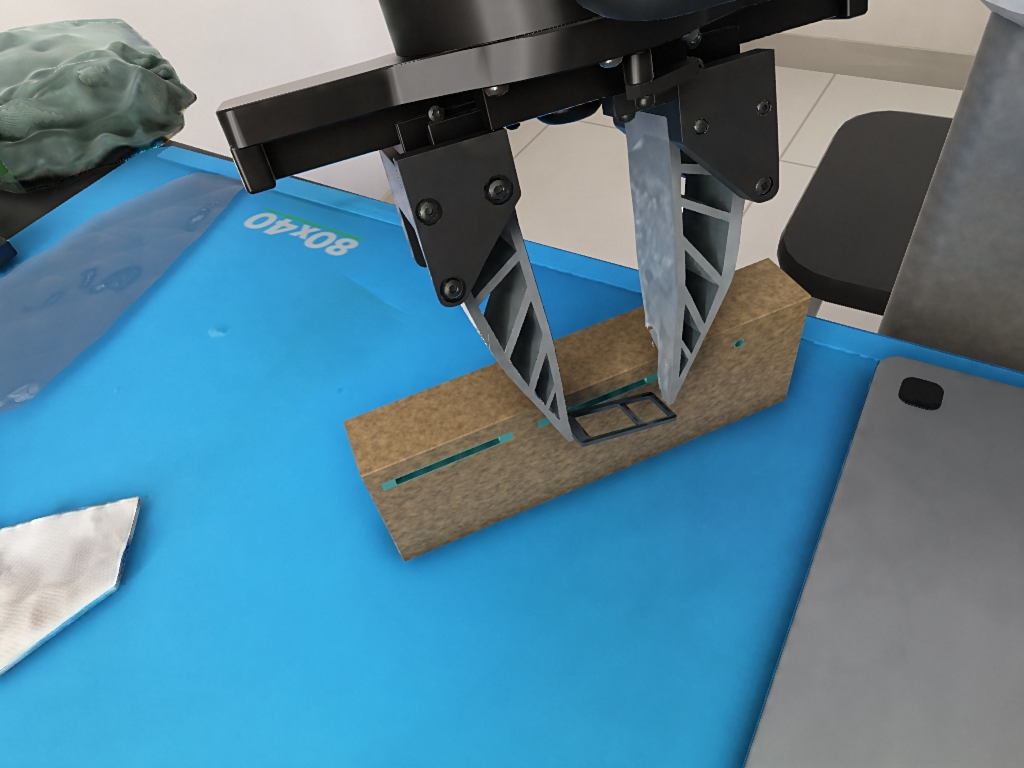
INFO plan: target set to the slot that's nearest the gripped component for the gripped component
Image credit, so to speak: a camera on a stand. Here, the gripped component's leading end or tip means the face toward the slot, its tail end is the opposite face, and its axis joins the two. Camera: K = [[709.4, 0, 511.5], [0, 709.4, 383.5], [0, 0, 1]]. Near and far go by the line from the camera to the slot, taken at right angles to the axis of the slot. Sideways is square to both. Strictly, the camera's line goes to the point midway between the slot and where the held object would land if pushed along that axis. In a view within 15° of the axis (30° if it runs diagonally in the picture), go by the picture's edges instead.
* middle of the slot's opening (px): [599, 399]
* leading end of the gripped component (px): [605, 404]
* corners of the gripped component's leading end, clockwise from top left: [558, 414], [651, 391], [650, 394], [558, 418]
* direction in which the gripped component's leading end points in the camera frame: [-0.35, -0.54, 0.77]
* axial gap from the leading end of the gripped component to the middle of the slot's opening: 4.4 mm
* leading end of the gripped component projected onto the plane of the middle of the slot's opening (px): [598, 394]
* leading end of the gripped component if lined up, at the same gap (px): [605, 409]

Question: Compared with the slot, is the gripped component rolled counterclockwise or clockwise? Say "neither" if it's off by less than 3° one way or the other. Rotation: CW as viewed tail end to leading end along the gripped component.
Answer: clockwise

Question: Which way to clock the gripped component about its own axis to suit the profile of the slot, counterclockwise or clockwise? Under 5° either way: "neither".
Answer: counterclockwise

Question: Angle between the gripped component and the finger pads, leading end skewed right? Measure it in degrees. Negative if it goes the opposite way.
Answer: -2.1

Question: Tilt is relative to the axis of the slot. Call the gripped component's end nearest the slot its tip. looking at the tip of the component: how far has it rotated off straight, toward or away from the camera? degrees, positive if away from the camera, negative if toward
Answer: +9.0°

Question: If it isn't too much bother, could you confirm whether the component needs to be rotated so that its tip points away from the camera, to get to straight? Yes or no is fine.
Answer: No

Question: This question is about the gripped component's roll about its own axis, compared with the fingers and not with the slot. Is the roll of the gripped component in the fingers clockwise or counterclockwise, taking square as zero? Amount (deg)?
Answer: clockwise, 9.1°

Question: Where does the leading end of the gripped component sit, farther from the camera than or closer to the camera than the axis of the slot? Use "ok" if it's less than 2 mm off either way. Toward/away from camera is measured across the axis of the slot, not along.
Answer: closer

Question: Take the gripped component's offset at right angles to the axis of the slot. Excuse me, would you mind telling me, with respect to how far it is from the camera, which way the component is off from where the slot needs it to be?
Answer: Too near the camera
